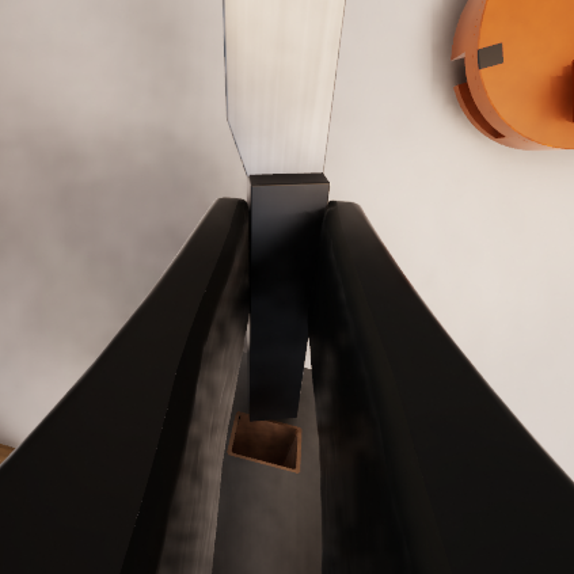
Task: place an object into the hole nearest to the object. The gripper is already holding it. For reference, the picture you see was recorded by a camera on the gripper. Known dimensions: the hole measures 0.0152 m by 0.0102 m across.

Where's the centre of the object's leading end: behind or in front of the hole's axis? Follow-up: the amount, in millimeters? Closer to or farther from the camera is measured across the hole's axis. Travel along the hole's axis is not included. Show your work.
Leading end at [271, 407], hole at [266, 440]
Gap along the axis ≈ 1.7 mm
Pushed straight in, it lands at [270, 411]
Its miss has a component of 28.1 px away from the viewer
Scale that way ≈ 3.56 px/mm
Offset = 28.1 / 3.56 = 7.9 mm
Final answer: 7.9 mm behind

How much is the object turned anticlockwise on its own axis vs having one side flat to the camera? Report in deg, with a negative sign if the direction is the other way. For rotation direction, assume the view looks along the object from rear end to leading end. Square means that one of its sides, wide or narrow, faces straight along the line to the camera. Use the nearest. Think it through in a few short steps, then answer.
Across its leading end, its midline runs from [248, 409] to [294, 405]
Square to the camera, that would run from [248, 405] to [295, 409]
So it's rolled about 11° anticlockwise
Final answer: 11

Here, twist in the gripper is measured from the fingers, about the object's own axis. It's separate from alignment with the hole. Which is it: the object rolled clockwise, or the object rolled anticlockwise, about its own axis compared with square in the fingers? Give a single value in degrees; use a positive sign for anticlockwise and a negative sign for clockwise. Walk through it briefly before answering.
Across its leading end, its midline runs from [248, 409] to [294, 405]
Square in the fingers, that would run from [248, 405] to [295, 409]
So it's rolled about 10° anticlockwise
Final answer: 10

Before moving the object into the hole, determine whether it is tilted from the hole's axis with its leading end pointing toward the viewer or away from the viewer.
away

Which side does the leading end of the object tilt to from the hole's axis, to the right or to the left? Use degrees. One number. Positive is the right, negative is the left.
9

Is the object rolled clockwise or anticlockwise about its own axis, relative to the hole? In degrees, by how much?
15 degrees anticlockwise

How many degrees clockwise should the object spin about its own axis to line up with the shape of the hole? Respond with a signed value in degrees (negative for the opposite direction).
15

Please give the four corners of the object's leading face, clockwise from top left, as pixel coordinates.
[247, 397], [292, 393], [297, 418], [249, 422]

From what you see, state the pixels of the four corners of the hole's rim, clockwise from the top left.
[239, 413], [298, 429], [296, 469], [231, 452]

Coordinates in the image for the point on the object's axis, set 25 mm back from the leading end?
[276, 340]

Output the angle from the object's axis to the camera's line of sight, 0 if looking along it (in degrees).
33

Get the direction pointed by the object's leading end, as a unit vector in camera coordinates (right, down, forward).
[-0.01, 0.81, 0.58]

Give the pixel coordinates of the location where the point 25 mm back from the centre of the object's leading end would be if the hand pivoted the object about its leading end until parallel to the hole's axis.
[295, 337]
